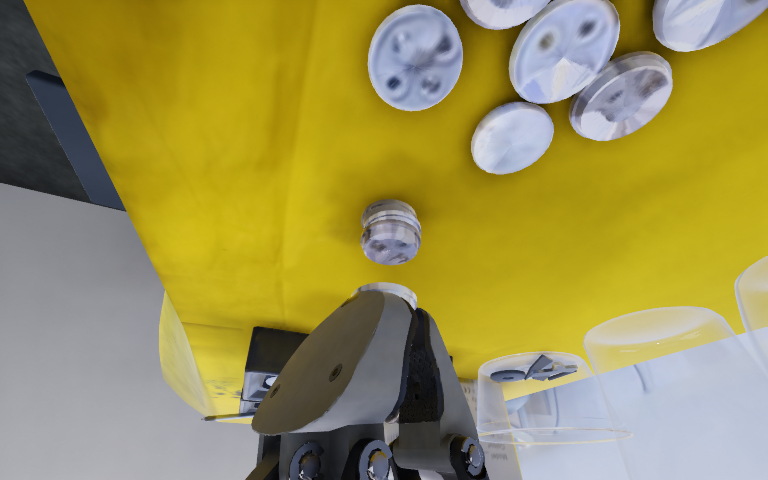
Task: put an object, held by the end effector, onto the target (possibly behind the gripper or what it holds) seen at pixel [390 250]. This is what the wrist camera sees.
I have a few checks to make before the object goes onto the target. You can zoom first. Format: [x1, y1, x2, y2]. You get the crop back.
[330, 210, 450, 330]
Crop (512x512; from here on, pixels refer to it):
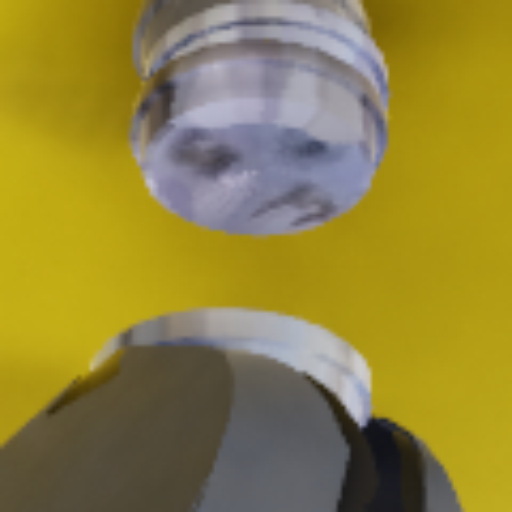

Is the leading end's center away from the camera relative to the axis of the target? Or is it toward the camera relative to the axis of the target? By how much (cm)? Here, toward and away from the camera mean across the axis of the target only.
0.49 cm away

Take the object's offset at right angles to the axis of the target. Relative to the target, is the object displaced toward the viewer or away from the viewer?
Away from the viewer

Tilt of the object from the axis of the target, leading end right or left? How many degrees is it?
1 degree right

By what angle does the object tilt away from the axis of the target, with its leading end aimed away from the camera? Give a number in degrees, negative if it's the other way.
1

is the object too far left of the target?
yes

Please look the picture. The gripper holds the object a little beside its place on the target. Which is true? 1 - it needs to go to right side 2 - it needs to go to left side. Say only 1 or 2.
1
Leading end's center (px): (229, 377)
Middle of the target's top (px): (257, 171)
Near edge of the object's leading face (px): (229, 304)
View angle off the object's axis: 62 degrees
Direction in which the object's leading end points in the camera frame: [0.03, -0.78, 0.63]
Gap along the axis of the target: 2.00 cm
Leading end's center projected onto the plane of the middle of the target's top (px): (233, 200)
